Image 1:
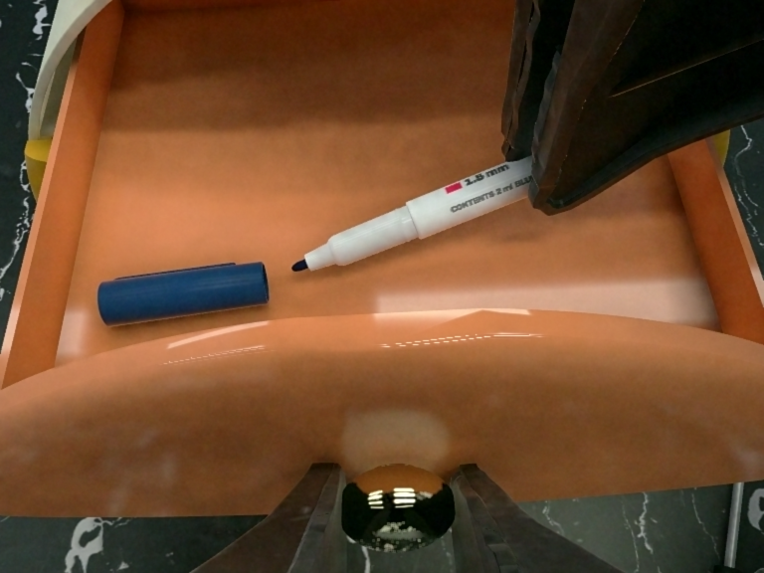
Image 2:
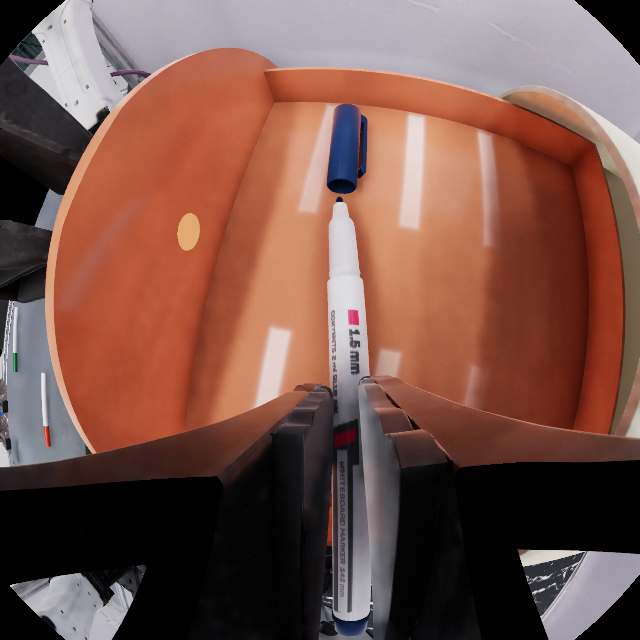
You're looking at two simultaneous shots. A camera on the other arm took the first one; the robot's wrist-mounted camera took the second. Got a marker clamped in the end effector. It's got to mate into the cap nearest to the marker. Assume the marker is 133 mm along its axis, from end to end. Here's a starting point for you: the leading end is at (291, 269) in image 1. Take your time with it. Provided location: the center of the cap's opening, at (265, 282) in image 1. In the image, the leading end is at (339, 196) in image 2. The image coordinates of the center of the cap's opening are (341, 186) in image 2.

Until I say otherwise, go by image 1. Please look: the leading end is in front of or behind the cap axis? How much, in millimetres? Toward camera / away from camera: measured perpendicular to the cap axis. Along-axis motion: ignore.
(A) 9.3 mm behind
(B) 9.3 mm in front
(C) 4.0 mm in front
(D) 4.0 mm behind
C

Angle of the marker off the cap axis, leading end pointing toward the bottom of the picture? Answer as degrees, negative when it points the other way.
+14

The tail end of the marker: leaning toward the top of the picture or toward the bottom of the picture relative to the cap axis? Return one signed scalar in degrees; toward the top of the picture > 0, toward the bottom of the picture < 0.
+14

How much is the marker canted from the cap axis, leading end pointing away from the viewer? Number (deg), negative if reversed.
+7

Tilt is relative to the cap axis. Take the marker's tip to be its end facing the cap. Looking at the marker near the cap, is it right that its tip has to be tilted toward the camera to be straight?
Yes

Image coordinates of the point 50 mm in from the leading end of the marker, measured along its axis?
(479, 194)

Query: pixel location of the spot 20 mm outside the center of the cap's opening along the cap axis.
(343, 272)

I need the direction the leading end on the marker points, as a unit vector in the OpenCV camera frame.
[-0.93, 0.36, 0.08]

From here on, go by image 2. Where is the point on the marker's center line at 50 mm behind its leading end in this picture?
(348, 344)

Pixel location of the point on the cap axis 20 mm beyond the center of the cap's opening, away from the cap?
(337, 236)

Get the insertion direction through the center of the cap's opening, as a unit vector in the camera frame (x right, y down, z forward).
[0.10, -0.99, 0.09]

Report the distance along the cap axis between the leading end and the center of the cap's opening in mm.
7.3 mm

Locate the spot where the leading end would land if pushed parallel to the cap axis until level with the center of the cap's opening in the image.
(340, 179)

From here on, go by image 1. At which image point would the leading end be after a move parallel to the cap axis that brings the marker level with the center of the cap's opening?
(262, 273)

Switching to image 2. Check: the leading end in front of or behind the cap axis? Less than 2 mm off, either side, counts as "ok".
In front

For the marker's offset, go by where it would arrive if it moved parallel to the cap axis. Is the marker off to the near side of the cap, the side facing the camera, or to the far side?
near
